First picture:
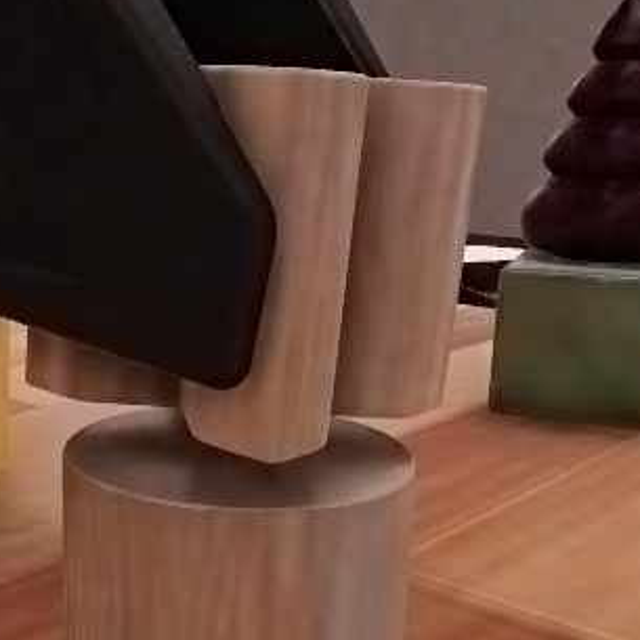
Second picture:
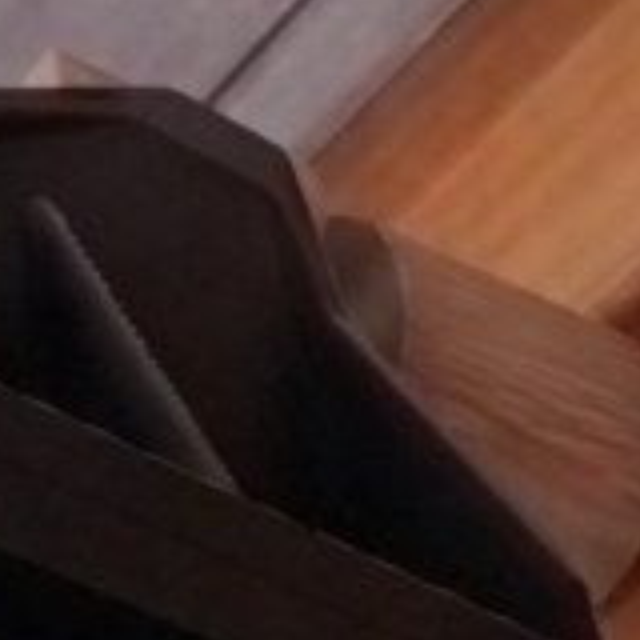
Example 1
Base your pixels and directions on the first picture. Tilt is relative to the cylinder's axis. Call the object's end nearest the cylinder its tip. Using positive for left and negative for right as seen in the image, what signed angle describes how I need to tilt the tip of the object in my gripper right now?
-3.3°
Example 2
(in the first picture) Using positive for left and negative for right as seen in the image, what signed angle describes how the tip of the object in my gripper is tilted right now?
3.3°
